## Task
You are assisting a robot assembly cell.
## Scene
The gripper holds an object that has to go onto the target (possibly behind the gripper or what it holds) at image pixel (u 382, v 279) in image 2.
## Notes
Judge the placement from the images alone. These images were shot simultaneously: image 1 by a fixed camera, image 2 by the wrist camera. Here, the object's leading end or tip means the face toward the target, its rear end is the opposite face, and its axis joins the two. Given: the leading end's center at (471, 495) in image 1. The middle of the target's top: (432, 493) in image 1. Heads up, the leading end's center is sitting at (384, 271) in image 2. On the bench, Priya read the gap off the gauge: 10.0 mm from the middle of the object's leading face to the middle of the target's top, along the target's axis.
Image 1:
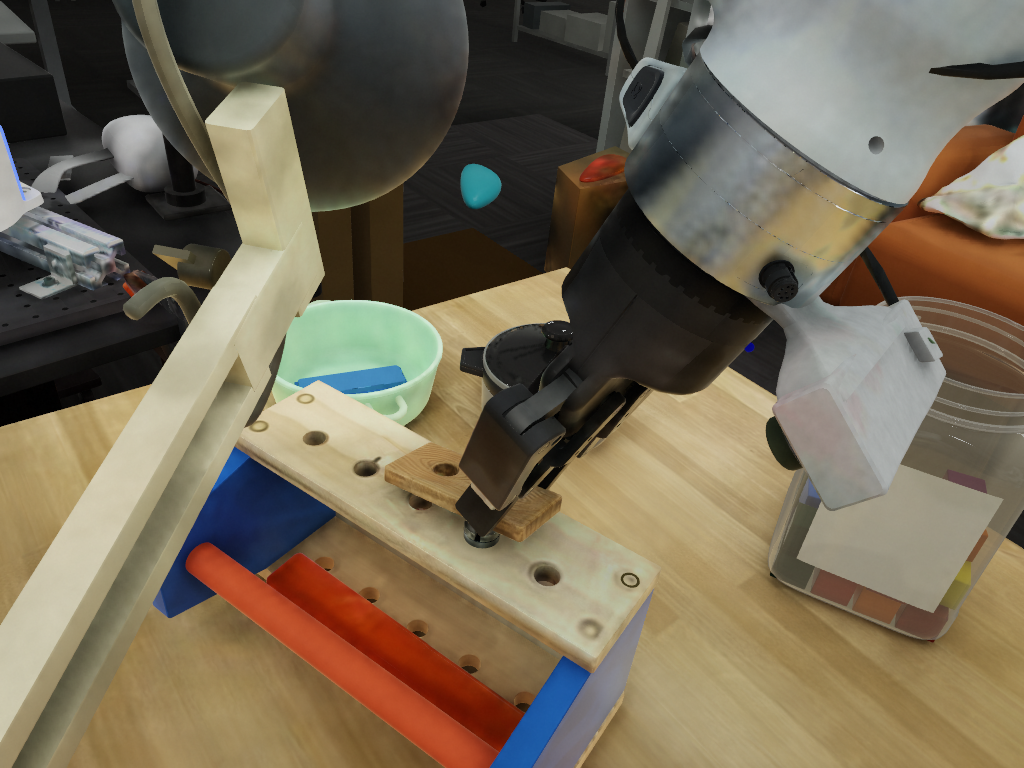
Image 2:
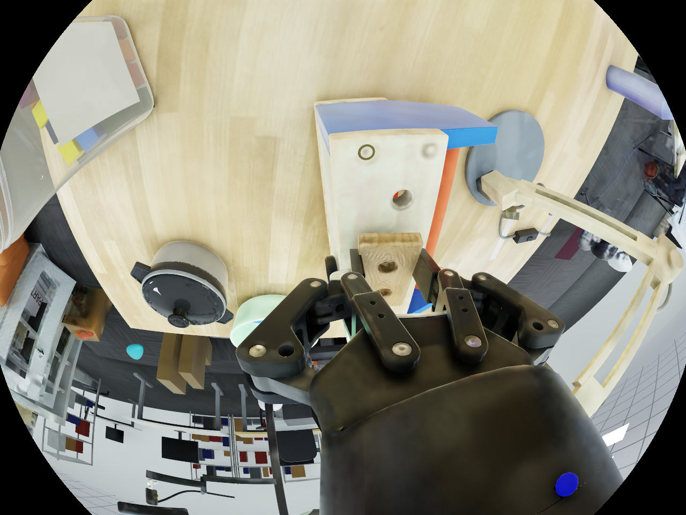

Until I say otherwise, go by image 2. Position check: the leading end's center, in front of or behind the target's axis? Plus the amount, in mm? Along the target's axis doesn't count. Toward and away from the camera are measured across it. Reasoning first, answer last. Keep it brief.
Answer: Image 2: leading end at (384, 271), target at (382, 279)
Image 1: leading end at (471, 495), target at (432, 493)
Let g be the gap along the axis, d the offset away from image 2's camera, and s the offset to the right in image 2
s ≈ 3.4 mm
In image 2 it looks -5.4 mm out along the axis: 0.82 g + 0.58 d - 0.01 s = -5.4
In image 1 it looks 20.6 mm across the axis (right is positive): -0.93 d - 0.36 s = 20.6
Solving: g = 10.1 mm, d = -23.5 mm
Answer: 23.5 mm in front
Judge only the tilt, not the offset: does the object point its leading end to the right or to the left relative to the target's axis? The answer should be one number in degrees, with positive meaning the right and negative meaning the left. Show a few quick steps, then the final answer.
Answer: Leading end at (384, 271)
10 mm back along its center line: (385, 282)
If it were straight, that would be at (387, 281)
The difference has a component of 2.7 px to the left
At about 1.35 px/mm, that's 2.7 / 1.35 = 2.0 mm
Its rear end leans asin(2.0 / 10) = 12° that way, so its leading end points to the right
Answer: 12
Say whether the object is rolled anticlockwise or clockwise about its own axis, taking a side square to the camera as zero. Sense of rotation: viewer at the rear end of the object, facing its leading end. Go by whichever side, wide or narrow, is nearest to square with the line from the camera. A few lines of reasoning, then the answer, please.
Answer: Across its leading end, its midline runs from (357, 272) to (409, 270)
Square to the camera, that would run from (358, 274) to (410, 268)
So it's rolled about 9° clockwise
Answer: clockwise
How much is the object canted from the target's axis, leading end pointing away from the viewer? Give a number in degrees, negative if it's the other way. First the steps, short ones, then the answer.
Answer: Leading end at (384, 271)
10 mm back along its center line: (385, 282)
If it were straight, that would be at (387, 281)
The difference has a component of 0.4 px away from the viewer
At about 0.76 px/mm, that's 0.4 / 0.76 = 0.5 mm
Its rear end leans asin(0.5 / 10) = 3° that way, so its leading end points toward the viewer
Answer: -3
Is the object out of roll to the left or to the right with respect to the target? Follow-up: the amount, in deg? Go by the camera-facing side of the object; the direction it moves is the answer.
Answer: 0°
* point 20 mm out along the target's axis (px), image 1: (433, 465)
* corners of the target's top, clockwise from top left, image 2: (330, 139), (450, 134), (400, 333), (347, 344)
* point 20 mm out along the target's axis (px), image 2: (389, 298)
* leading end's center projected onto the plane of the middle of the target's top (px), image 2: (380, 262)
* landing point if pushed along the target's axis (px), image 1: (469, 509)
